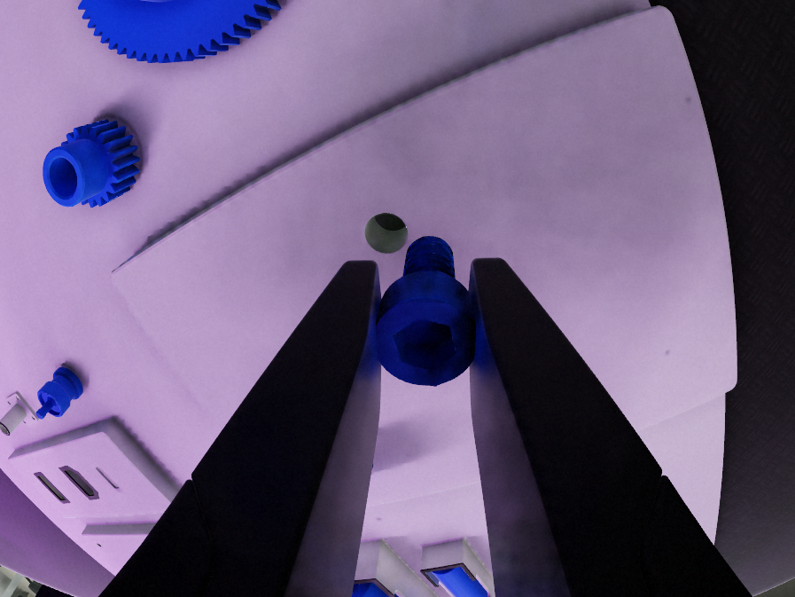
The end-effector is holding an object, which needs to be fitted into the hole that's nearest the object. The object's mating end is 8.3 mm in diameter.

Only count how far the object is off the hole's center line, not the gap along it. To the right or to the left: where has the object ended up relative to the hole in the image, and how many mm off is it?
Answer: To the right, 9 mm
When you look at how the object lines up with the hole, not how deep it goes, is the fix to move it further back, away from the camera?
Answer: Yes
